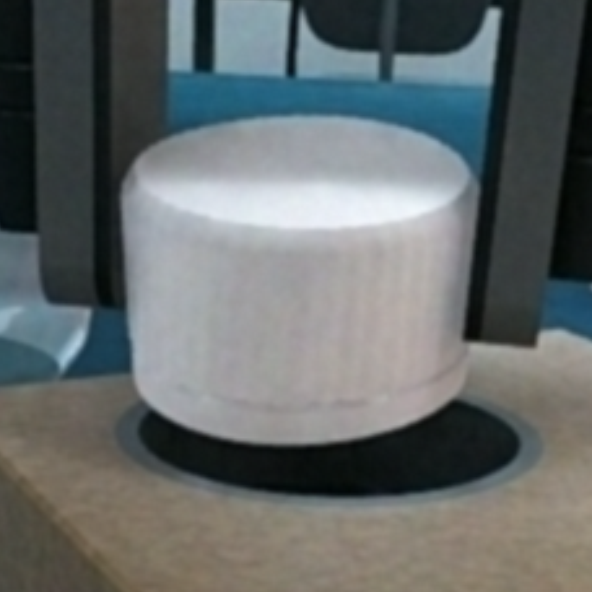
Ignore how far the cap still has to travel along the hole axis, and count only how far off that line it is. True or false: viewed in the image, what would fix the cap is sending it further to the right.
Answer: True
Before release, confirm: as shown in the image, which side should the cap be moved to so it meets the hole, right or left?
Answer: Right
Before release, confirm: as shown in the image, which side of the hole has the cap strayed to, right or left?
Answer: Left
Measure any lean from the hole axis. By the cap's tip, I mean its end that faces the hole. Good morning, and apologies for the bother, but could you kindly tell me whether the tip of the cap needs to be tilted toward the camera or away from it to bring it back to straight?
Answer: Toward
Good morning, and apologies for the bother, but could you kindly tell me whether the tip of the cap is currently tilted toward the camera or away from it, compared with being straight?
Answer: Away
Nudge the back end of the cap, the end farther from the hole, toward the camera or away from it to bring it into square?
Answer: Away from it
